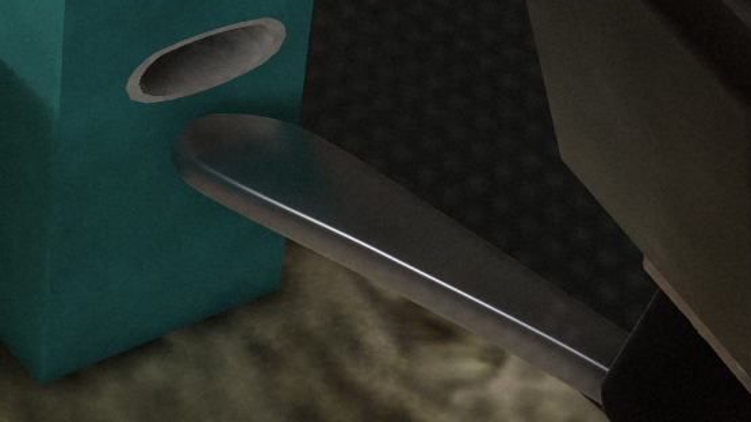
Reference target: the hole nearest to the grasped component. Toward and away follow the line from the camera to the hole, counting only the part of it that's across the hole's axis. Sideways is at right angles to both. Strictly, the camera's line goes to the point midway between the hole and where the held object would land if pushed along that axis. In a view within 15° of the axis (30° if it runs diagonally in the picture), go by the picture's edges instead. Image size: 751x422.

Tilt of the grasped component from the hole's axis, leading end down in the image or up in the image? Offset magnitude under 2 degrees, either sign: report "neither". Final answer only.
Down
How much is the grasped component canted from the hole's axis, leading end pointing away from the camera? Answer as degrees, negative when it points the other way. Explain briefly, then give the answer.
If it were straight, the grasped component would be seen about 50° from end-on
It's seen about 42° from end-on
Its back end leans 50 - 42 = 8° toward the camera, so its leading end points away from the camera
So: 8
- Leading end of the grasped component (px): (196, 128)
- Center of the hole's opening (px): (207, 60)
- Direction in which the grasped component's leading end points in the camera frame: [-0.57, -0.31, 0.76]
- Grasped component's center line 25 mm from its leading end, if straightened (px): (312, 232)
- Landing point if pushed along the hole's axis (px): (175, 109)
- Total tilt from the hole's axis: 12 degrees
